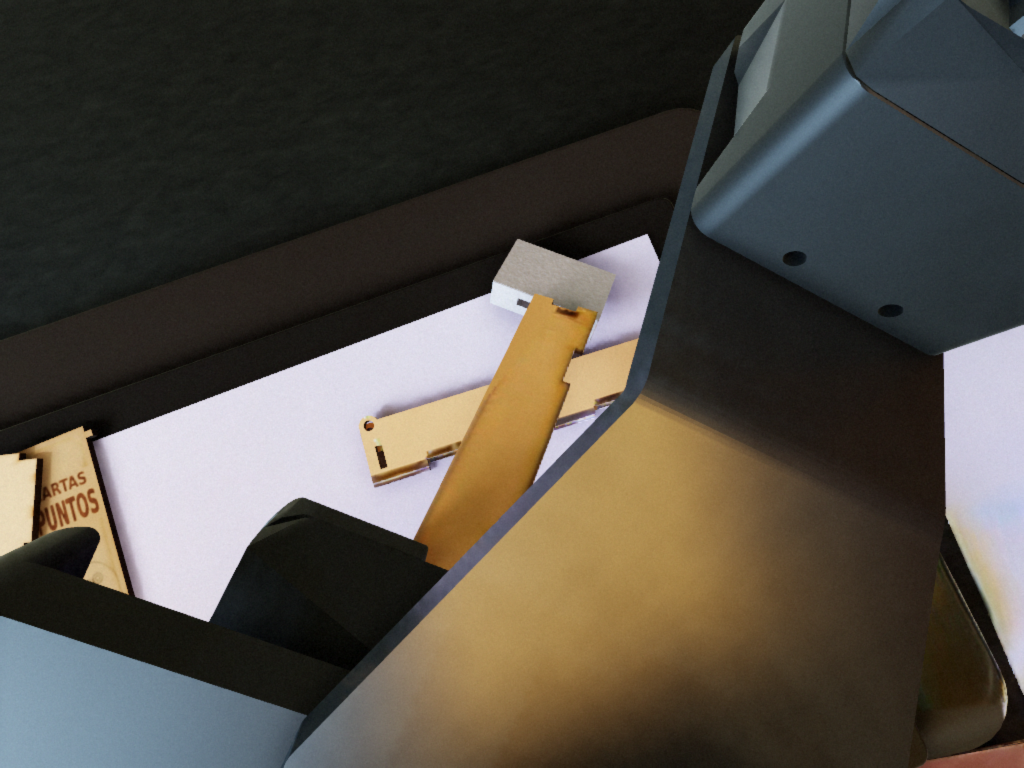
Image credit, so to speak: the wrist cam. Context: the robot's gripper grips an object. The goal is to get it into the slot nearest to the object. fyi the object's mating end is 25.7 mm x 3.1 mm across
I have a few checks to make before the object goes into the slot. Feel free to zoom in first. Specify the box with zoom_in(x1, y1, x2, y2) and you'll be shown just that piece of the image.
zoom_in(410, 200, 690, 480)
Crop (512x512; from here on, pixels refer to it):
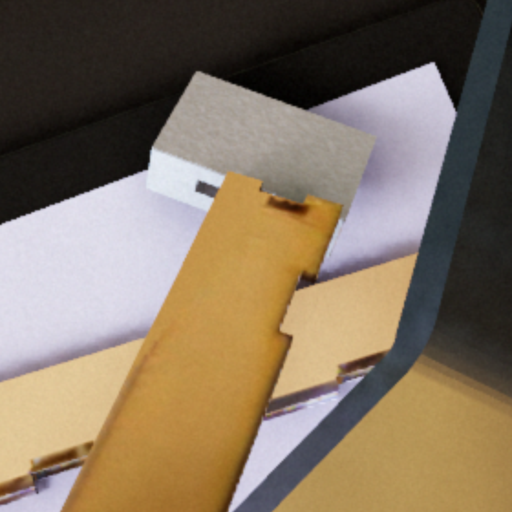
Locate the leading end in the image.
(284, 192)
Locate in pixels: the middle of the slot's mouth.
(250, 205)
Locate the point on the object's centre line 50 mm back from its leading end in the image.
(203, 376)
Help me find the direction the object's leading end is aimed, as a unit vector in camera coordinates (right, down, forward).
[0.35, -0.76, 0.54]
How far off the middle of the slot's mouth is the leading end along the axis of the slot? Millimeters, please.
2.7 mm
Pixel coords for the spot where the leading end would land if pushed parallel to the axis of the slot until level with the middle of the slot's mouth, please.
(287, 184)
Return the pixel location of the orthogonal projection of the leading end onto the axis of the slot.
(246, 213)
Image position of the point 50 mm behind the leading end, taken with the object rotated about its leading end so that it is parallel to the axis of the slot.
(205, 372)
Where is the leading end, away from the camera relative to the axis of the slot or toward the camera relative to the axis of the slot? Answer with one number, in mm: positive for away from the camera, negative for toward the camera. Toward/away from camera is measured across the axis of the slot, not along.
-10.8
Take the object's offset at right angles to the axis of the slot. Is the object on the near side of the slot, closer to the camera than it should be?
Yes
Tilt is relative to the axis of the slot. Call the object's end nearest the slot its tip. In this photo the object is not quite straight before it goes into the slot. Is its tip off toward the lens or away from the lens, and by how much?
Toward the lens, 2°
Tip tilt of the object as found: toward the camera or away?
As found, the tip is tilted 2° toward the camera.
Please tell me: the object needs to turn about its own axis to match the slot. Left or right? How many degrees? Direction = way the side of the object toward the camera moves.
right, 6°
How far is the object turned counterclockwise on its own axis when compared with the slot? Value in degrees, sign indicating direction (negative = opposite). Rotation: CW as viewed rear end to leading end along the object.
6
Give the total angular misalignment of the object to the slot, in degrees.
2°
